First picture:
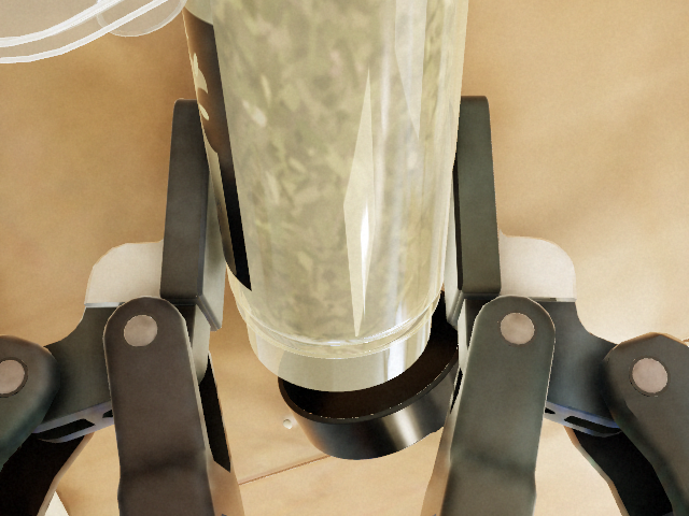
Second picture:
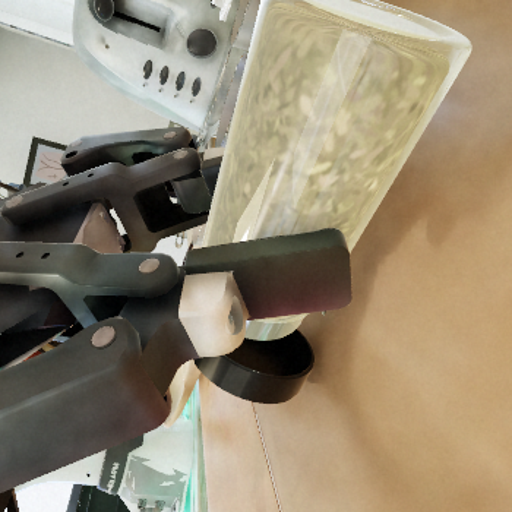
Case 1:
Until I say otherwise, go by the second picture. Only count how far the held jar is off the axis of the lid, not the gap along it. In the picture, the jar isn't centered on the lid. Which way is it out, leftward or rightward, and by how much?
Leftward, 7 mm
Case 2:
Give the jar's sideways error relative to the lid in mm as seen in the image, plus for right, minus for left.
-7 mm
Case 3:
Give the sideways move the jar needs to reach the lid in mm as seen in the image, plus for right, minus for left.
+7 mm
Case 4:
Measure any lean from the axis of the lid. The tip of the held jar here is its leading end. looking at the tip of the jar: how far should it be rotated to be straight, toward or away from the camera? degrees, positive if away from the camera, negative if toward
-20°
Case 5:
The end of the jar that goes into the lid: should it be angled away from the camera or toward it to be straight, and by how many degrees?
Toward the camera, 20°
